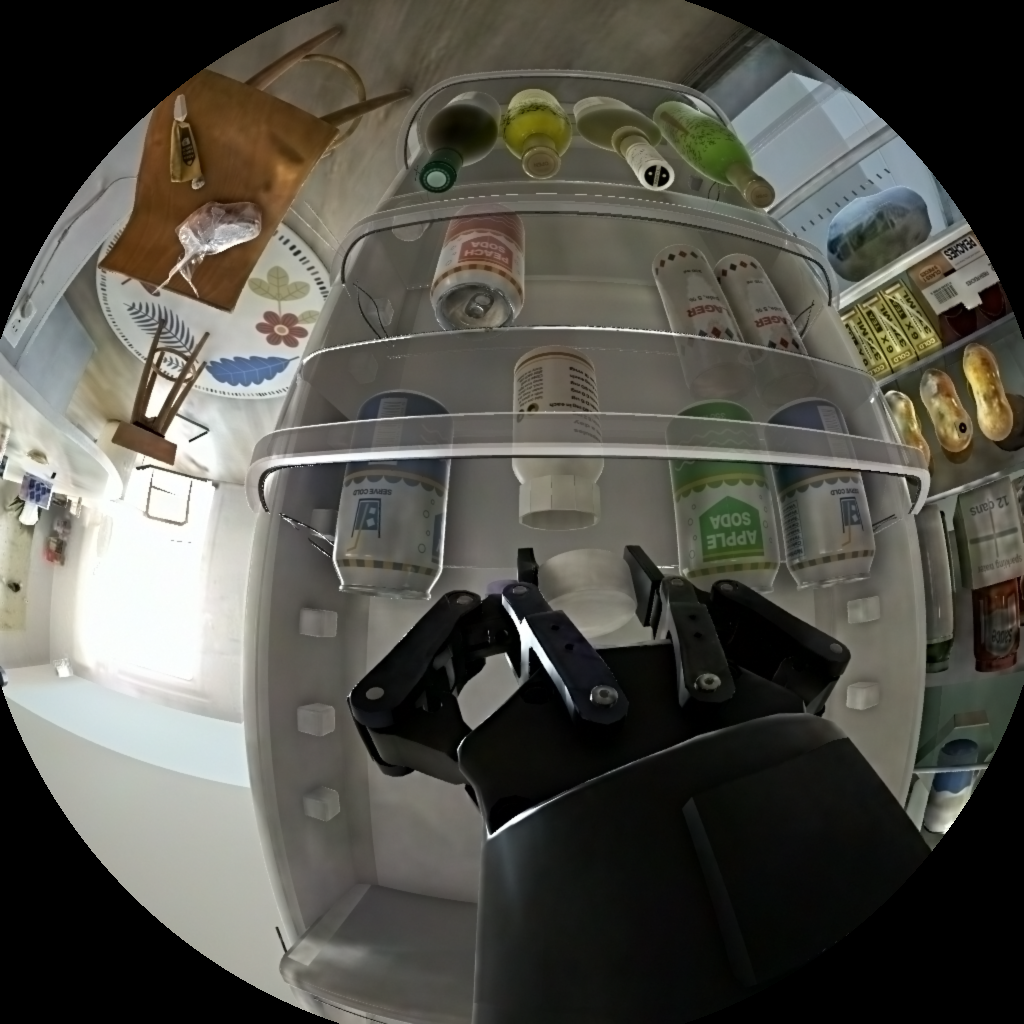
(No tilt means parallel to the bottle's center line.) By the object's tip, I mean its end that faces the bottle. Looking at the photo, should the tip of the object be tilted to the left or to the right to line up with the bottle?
To the right.
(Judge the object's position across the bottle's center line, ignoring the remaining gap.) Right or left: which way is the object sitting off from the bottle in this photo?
right
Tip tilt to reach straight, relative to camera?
29° toward the camera.
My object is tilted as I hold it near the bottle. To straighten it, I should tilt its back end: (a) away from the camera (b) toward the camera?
a
